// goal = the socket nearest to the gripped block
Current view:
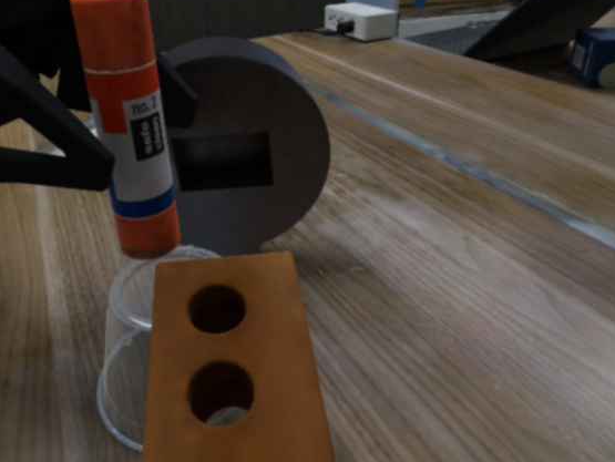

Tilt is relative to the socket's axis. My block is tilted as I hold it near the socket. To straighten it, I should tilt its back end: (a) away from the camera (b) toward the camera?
b
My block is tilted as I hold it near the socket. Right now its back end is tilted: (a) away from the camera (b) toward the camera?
a
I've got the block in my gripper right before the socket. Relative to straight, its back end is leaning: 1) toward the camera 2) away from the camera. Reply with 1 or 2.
2
